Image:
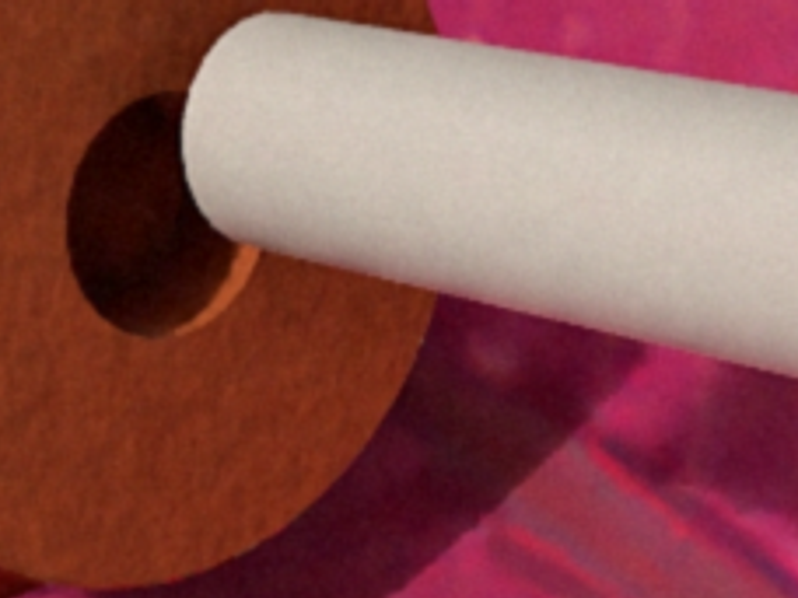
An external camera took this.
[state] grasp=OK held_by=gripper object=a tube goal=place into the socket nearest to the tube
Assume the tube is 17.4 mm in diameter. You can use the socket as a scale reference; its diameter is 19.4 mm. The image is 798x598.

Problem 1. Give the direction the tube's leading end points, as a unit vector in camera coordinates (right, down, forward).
[-0.73, -0.30, 0.62]
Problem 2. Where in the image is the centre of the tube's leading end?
x=270, y=131
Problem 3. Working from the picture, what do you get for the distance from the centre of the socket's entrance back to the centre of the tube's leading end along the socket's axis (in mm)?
9.3 mm
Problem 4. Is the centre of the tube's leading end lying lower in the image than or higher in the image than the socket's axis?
Higher
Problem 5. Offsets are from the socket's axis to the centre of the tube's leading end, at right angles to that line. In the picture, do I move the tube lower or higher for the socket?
Move it lower in the picture.
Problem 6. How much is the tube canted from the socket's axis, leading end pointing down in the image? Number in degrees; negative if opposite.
2
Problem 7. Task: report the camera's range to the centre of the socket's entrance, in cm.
22.0 cm
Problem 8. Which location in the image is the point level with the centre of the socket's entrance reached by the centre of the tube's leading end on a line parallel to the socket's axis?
x=197, y=111
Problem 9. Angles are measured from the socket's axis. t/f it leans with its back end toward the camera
false
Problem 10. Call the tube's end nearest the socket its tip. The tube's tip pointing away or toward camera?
toward
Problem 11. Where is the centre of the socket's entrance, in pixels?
x=169, y=216
